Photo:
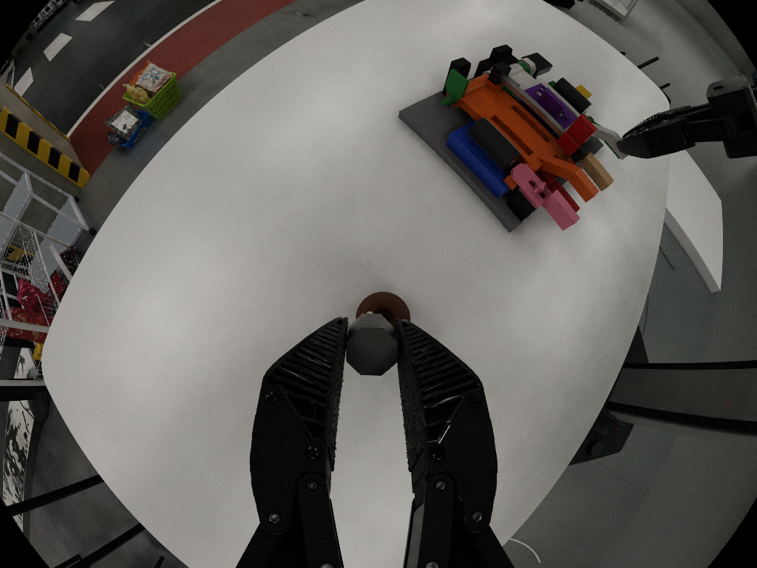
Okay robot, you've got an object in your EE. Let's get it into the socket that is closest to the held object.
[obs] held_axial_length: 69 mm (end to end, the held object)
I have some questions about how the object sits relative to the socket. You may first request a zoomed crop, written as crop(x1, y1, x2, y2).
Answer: crop(320, 270, 420, 370)
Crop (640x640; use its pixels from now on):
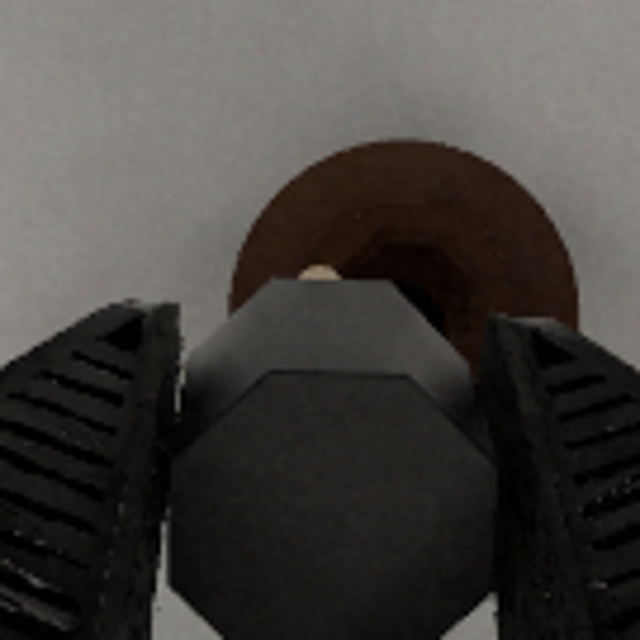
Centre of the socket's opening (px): (411, 302)
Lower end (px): (319, 284)
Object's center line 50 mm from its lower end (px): (327, 438)
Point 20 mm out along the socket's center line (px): (421, 285)
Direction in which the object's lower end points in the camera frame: [-0.04, -0.14, 0.99]

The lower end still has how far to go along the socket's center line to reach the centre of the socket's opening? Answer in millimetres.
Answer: Can't tell exactly from nearly end-on: roughly 5 to 27 mm. A look from the side would help.
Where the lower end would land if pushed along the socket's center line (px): (318, 292)
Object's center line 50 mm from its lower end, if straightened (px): (321, 223)

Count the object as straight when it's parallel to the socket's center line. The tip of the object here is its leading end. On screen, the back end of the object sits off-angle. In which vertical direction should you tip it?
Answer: Up

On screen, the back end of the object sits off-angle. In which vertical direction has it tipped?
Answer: Down

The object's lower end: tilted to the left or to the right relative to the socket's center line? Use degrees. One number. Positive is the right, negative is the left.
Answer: -1
